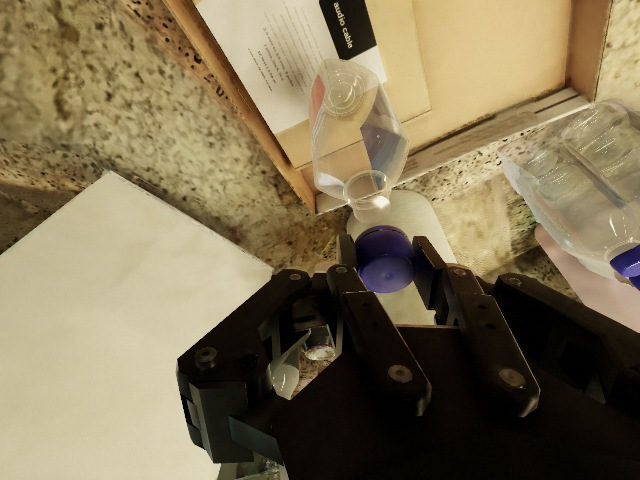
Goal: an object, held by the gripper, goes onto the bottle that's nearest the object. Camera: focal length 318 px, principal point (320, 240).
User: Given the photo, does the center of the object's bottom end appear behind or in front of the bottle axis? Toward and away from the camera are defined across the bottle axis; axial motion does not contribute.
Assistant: In front
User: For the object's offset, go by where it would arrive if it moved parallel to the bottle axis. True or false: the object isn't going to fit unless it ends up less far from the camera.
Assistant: False
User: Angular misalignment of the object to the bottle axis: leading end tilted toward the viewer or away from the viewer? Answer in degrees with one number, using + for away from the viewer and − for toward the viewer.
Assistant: +7.5
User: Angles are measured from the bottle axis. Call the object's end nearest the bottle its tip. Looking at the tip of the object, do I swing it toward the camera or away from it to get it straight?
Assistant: Toward
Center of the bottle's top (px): (372, 210)
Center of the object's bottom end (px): (381, 246)
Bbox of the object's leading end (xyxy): [353, 224, 409, 265]
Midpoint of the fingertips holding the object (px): (381, 250)
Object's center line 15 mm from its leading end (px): (385, 265)
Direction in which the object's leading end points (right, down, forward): [0.01, -0.65, 0.76]
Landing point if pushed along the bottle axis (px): (370, 206)
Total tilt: 7.8°
